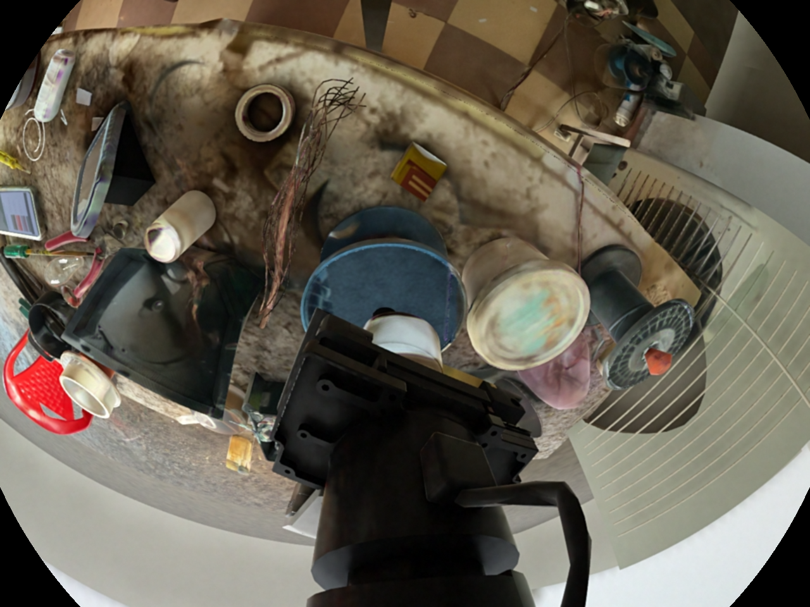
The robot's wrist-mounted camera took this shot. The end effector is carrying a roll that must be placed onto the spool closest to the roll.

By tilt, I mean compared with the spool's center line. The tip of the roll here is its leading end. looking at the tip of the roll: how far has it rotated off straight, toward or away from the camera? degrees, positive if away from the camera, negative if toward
+2.6°
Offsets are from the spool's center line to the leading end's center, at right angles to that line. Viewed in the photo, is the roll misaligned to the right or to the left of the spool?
Right
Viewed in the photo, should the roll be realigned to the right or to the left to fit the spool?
Left
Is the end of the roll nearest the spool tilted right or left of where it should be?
right
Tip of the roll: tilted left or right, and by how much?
Right by 12.9°
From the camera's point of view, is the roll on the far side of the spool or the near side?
The near side
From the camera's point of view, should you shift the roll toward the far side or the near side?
The far side
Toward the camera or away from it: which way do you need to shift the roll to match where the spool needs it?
Away
